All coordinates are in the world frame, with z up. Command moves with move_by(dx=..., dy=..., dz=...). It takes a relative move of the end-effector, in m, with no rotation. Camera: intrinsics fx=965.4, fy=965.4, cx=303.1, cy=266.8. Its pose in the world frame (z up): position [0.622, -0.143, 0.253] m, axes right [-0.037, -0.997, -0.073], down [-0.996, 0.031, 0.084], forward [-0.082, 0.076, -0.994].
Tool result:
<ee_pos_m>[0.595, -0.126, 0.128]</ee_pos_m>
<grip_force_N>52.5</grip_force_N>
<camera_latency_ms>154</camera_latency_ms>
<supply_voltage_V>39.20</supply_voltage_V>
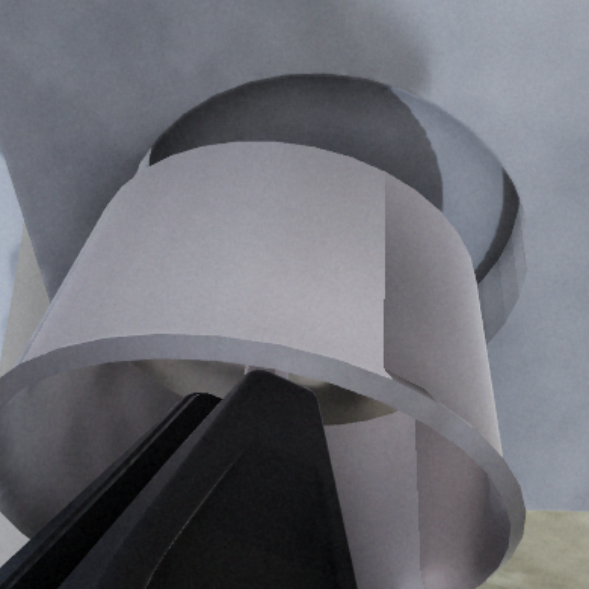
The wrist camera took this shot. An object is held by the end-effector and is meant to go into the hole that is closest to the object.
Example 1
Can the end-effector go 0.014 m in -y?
move_by(dx=0.000, dy=-0.014, dz=0.000)

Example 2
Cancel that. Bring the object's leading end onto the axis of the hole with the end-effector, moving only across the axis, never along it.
move_by(dx=-0.001, dy=-0.005, dz=0.000)
